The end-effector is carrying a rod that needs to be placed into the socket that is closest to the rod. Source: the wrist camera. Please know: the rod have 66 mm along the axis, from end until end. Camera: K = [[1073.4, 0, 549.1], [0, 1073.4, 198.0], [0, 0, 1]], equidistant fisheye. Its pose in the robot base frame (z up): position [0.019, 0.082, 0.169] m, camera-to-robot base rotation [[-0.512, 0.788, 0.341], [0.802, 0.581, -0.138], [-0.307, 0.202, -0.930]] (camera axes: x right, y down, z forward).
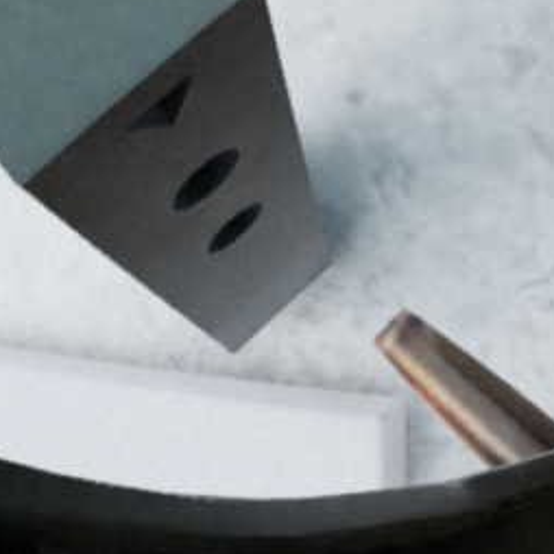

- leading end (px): (387, 324)
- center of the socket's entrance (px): (206, 179)
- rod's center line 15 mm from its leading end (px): (491, 418)
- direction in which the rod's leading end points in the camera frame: [-0.73, -0.68, -0.06]
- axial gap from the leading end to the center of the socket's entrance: 26 mm
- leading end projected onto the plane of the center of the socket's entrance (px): (228, 152)

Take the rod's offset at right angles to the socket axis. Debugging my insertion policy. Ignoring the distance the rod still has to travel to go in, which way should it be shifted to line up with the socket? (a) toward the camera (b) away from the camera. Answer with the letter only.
b

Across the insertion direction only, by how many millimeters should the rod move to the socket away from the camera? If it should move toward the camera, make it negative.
+2 mm

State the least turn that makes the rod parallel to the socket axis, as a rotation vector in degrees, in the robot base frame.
[8, -1, 0]

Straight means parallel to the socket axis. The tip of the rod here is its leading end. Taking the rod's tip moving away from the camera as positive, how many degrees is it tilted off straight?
-7°

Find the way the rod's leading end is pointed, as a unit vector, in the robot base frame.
[-0.18, -0.97, 0.14]

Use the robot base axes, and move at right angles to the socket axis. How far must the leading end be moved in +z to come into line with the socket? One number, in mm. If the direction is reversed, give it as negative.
0
